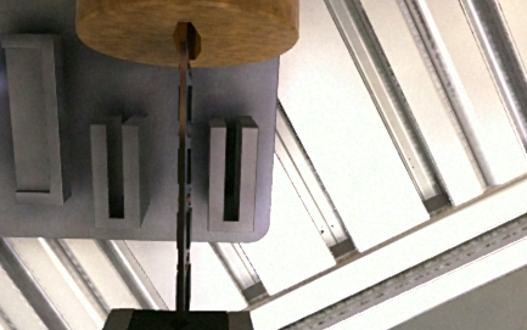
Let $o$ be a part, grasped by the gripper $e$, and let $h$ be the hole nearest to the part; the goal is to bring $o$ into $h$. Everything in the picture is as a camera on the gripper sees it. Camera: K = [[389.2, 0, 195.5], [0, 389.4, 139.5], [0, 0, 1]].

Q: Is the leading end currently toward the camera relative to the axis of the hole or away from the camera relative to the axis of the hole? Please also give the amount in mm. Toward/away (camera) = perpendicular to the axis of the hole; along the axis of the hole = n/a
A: away, 2.7 mm
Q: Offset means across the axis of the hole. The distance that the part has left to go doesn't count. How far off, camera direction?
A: 2.7 mm too far from the camera.
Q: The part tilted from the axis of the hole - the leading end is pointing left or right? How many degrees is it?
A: left, 1°
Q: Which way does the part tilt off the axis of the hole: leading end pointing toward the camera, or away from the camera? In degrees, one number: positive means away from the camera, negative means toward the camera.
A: 1
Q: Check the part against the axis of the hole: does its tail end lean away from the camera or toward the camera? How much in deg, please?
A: toward, 1°
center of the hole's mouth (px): x=187, y=44
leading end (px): x=186, y=58
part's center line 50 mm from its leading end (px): x=184, y=258
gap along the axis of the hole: 3.0 mm
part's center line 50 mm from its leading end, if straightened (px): x=181, y=257
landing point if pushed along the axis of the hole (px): x=187, y=47
